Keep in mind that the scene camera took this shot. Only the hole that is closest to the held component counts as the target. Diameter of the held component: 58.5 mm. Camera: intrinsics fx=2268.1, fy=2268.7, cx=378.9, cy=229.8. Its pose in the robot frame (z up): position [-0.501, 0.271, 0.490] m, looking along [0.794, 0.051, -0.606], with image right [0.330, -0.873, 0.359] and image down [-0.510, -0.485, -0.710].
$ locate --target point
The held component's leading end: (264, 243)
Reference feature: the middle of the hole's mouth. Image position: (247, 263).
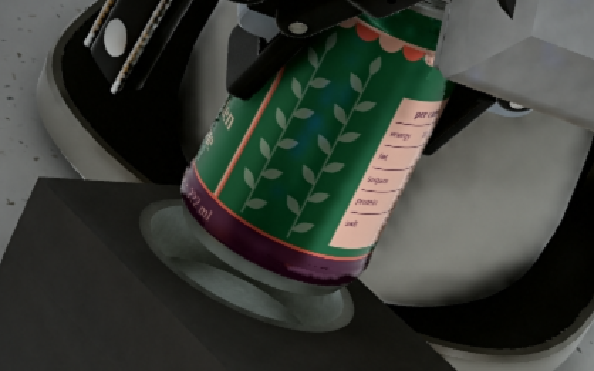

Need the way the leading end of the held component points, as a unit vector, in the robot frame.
[-0.26, 0.01, -0.97]

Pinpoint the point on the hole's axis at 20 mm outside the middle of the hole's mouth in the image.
(276, 205)

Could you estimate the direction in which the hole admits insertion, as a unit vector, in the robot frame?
[-0.29, -0.01, -0.96]

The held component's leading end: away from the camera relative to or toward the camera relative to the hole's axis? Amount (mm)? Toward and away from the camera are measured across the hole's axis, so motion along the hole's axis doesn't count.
Toward, 4.2 mm

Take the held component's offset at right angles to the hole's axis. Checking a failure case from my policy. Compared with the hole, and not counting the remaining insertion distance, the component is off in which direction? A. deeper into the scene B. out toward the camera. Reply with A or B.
B

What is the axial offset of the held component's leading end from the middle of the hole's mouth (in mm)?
9.7 mm

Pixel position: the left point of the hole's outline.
(152, 216)

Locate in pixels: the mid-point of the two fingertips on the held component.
(322, 104)

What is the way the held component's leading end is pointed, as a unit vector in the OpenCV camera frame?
[-0.44, 0.81, 0.38]

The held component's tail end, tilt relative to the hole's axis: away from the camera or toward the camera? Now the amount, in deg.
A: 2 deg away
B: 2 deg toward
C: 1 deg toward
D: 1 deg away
B

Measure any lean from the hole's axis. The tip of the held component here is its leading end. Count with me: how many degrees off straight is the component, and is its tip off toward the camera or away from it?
2 degrees, away from the camera.

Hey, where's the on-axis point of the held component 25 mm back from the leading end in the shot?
(301, 171)

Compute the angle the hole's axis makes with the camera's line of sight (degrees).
67 deg

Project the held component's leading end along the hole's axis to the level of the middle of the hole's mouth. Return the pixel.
(250, 271)

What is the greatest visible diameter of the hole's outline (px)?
211 px

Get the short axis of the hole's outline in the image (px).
81 px

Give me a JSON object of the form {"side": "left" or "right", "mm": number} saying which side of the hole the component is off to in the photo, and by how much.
{"side": "right", "mm": 1.5}

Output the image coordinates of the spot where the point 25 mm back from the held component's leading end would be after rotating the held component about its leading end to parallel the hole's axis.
(301, 169)
